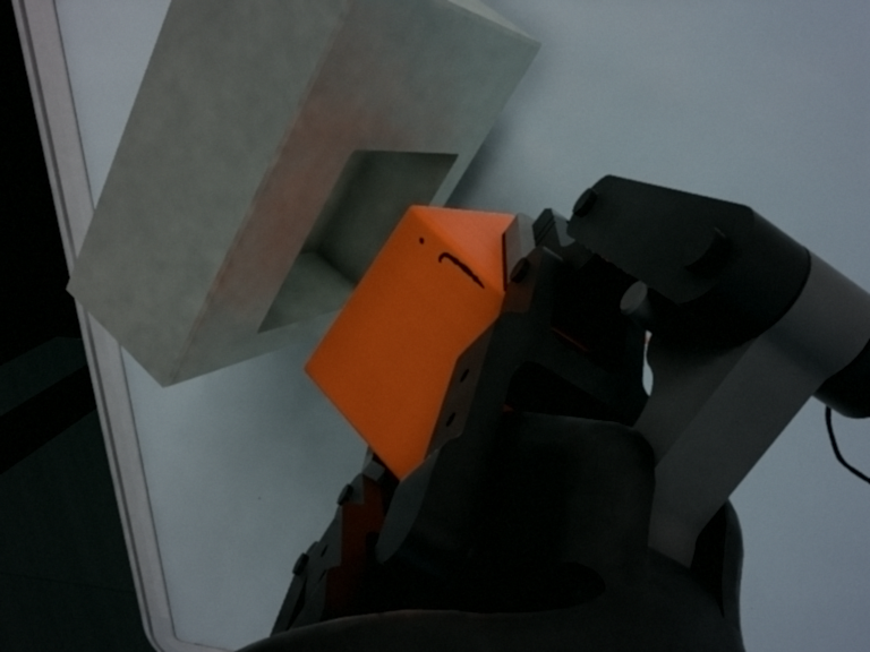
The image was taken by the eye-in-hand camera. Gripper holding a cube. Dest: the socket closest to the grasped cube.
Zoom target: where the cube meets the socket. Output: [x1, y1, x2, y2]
[190, 110, 580, 500]
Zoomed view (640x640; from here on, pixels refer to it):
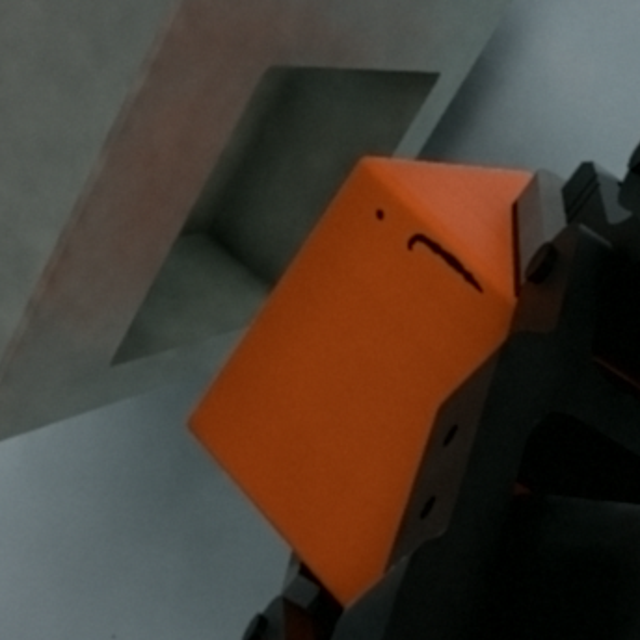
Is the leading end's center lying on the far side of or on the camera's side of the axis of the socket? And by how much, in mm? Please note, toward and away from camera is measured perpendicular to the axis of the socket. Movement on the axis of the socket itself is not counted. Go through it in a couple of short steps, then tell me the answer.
Leading end at (364, 289), socket at (285, 211)
Gap along the axis ≈ 15.1 mm
Pushed straight in, it lands at (294, 230)
Its miss has a component of 19.7 px away from the camera
Scale that way ≈ 2.51 px/mm
Offset = 19.7 / 2.51 = 7.8 mm
So: 7.8 mm to the far side
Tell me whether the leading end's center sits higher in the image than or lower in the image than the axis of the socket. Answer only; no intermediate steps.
lower
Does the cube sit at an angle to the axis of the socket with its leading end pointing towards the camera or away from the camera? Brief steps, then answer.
If it were straight, the cube would be seen about 72° from end-on
It's seen about 67° from end-on
Its back end leans 72 - 67 = 5° towards the camera, so its leading end points away from the camera
So: away
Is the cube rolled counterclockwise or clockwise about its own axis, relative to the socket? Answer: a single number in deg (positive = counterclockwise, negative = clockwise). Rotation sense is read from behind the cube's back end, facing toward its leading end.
-2
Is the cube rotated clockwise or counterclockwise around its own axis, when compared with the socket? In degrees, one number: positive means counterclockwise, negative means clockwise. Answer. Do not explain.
-2
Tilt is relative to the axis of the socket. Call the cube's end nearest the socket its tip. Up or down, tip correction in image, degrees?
Down 5°
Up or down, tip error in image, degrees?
Up 5°
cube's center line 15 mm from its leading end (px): (428, 354)
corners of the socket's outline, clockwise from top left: (267, 64), (442, 72), (297, 311), (106, 368)
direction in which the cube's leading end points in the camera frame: [-0.66, -0.67, 0.33]
